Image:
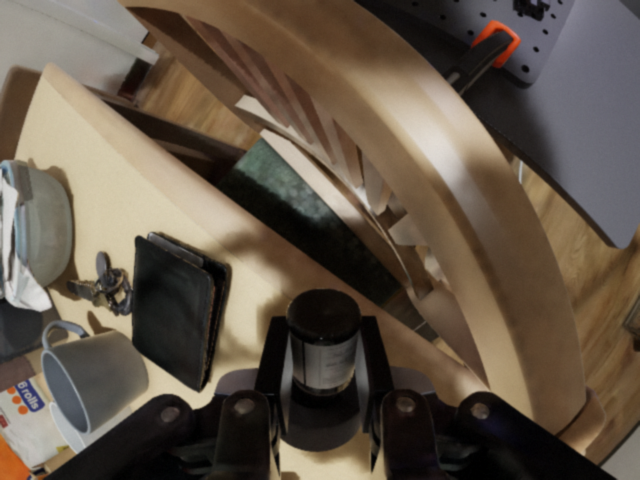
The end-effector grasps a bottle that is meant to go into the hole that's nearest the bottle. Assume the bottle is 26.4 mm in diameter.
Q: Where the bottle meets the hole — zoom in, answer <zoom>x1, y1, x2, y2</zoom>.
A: <zoom>240, 240, 450, 450</zoom>
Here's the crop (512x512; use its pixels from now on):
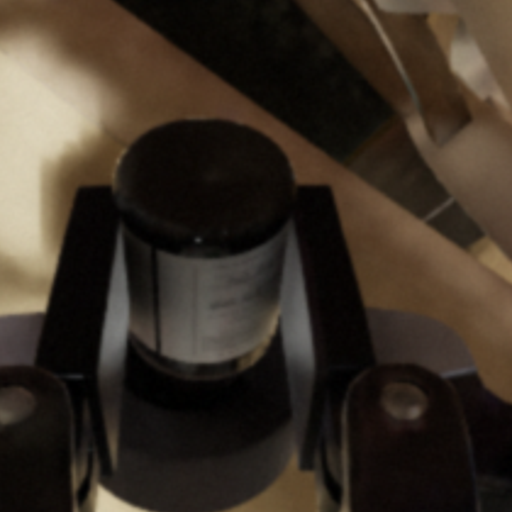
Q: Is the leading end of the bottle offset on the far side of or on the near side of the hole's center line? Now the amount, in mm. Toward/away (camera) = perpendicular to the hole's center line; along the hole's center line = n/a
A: 2 mm to the near side
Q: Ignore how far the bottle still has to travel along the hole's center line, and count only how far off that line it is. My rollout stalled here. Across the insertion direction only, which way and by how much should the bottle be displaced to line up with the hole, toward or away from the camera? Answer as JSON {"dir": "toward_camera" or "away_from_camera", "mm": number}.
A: {"dir": "away_from_camera", "mm": 2}
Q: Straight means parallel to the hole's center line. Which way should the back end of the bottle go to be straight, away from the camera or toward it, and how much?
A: Away from the camera, 4 degrees.
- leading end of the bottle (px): (199, 349)
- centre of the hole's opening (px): (185, 351)
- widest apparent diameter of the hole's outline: 147 px
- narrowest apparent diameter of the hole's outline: 113 px
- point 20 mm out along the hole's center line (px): (185, 282)
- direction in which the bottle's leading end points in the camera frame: [-0.01, 0.87, 0.49]
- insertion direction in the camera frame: [-0.01, 0.90, 0.43]
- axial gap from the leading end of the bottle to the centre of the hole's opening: 4 mm
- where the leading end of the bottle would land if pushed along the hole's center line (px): (199, 361)
